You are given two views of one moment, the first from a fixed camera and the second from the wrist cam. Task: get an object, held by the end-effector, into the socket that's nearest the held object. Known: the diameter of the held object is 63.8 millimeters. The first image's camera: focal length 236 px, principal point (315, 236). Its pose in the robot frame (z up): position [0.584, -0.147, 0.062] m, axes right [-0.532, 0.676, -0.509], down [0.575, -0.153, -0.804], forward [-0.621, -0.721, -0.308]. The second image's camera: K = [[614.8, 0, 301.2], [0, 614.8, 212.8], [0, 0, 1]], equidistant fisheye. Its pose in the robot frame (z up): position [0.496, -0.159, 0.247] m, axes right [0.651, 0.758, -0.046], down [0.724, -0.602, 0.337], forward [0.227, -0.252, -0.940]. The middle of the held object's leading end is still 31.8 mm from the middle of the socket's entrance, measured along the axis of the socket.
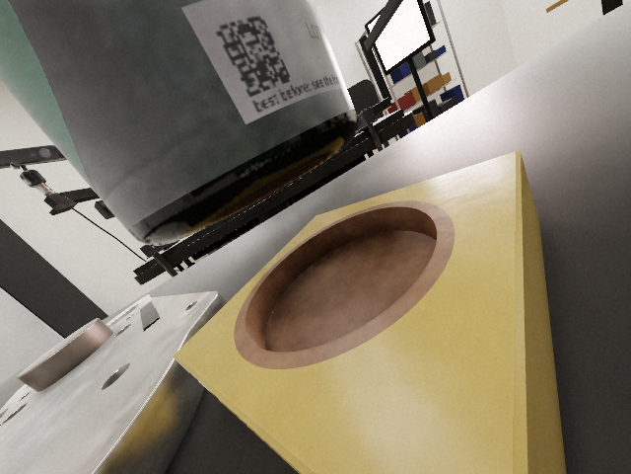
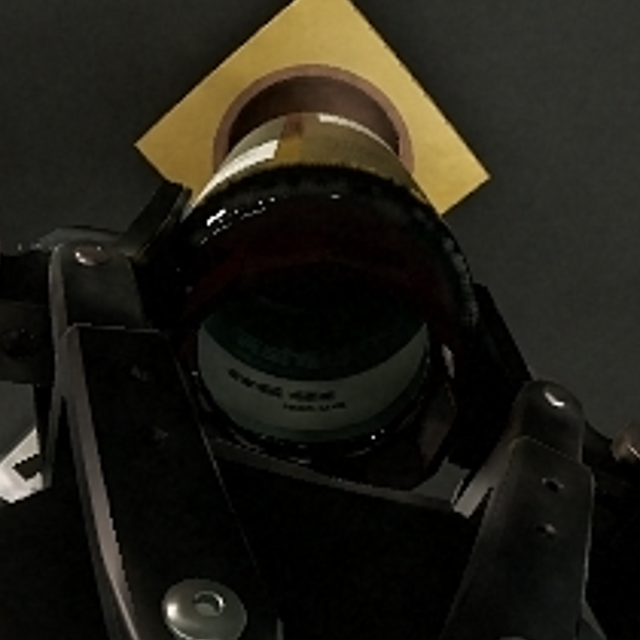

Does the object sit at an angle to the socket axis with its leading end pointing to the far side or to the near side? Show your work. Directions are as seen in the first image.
If it were straight, the object would be seen about 89° from end-on
It's seen about 87° from end-on
Its back end leans 89 - 87 = 2° to the near side, so its leading end points to the far side
=> Far side

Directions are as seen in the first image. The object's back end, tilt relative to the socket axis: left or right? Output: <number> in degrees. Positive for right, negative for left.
4

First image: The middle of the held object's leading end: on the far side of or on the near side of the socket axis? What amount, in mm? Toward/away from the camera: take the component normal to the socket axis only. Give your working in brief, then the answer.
The first image: leading end at (260, 189), socket at (330, 262)
The second image: leading end at (312, 208), socket at (312, 165)
Let g be the gap along the axis, d the offset away from the first image's camera, and s the offset to the right in the first image
s ≈ -5.8 mm
In the first image it looks 28.4 mm out along the axis: 0.91 g + 0.42 d + 0.02 s = 28.4
In the second image it looks 1.7 mm across the axis (right is positive): -0.99 d - 0.15 s = 1.7
Solving: g = 31.7 mm, d = -0.8 mm
=> 0.8 mm to the near side
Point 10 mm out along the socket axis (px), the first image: (315, 238)
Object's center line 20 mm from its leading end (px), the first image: (220, 120)
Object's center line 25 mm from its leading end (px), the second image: (312, 232)
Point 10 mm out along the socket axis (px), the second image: (311, 173)
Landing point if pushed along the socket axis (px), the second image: (315, 180)
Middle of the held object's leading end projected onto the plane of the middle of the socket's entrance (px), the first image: (316, 272)

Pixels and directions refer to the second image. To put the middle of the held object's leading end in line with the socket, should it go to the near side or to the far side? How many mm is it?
5.7 mm to the near side

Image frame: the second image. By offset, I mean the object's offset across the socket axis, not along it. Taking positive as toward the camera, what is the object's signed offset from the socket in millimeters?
-5.7 mm
